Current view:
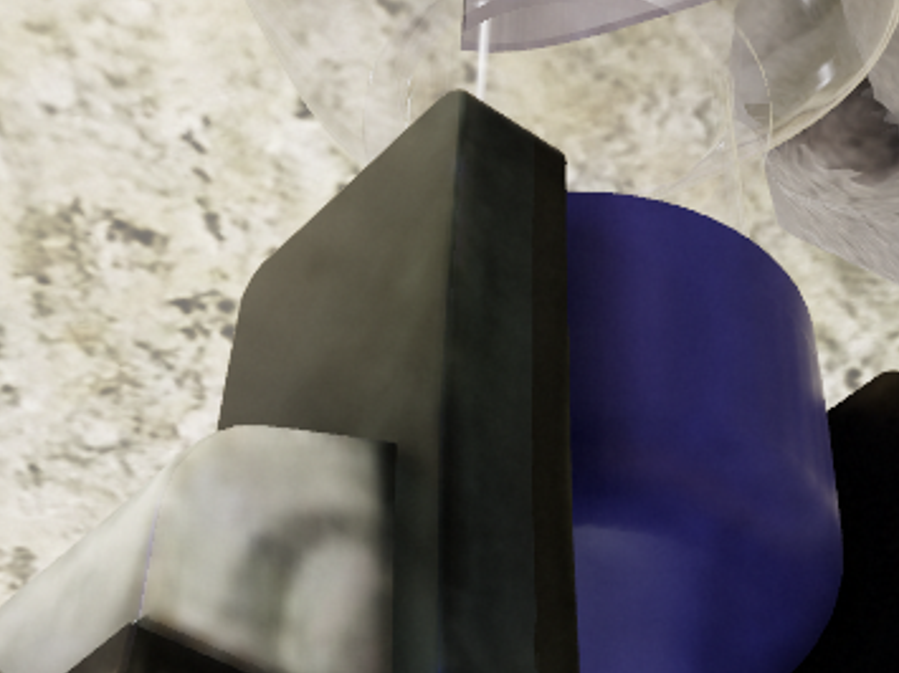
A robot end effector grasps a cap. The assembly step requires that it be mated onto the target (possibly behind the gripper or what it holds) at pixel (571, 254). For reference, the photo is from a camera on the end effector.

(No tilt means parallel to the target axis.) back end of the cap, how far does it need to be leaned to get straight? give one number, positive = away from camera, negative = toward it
-4.6°

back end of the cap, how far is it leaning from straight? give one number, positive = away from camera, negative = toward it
+4.6°

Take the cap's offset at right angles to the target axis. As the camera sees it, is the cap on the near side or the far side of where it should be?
the near side
